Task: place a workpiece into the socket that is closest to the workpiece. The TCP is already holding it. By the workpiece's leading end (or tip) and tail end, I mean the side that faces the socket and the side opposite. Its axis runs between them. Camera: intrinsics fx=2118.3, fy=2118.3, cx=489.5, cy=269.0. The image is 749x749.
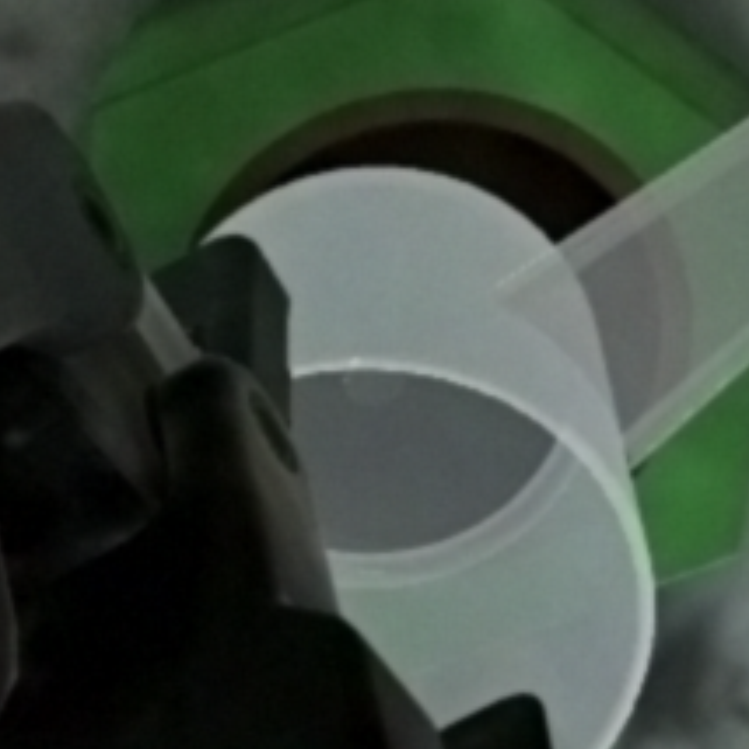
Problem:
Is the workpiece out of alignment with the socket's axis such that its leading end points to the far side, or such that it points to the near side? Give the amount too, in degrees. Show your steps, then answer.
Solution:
Leading end at (374, 375)
30 mm back along its center line: (365, 521)
If it were straight, that would be at (362, 522)
The difference has a component of 0.9 px to the near side
At about 10.33 px/mm, that's 0.9 / 10.33 = 0.1 mm
Its tail end leans asin(0.1 / 30) = 0° that way
=> 0 degrees
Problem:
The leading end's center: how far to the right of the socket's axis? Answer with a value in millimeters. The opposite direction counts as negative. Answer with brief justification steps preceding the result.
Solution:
Leading end at (374, 375), socket at (430, 342)
Gap along the axis ≈ 3.3 mm
Pushed straight in, it lands at (375, 361)
Its miss has a component of 53.9 px left
Scale that way ≈ 10.01 px/mm
Offset = 53.9 / 10.01 = 5.4 mm
=> -5.4
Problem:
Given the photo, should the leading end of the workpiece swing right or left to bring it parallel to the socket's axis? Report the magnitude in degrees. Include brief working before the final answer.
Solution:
Leading end at (374, 375)
30 mm back along its center line: (365, 521)
If it were straight, that would be at (362, 522)
The difference has a component of 3.8 px right
At about 11.7 px/mm, that's 3.8 / 11.7 = 0.3 mm
Its tail end leans asin(0.3 / 30) = 1° that way, so its leading end points left
=> Right, 1 degree
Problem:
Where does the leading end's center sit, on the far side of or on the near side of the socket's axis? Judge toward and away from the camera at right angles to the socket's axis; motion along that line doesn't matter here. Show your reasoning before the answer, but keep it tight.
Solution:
Leading end at (374, 375), socket at (430, 342)
Gap along the axis ≈ 3.3 mm
Pushed straight in, it lands at (375, 361)
Its miss has a component of 21.9 px to the far side
Scale that way ≈ 9.14 px/mm
Offset = 21.9 / 9.14 = 2.4 mm
=> Far side
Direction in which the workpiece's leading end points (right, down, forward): [-0.03, -0.37, 0.93]
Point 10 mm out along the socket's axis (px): (429, 384)
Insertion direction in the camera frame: [-0.02, -0.37, 0.93]
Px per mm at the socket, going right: 10.0
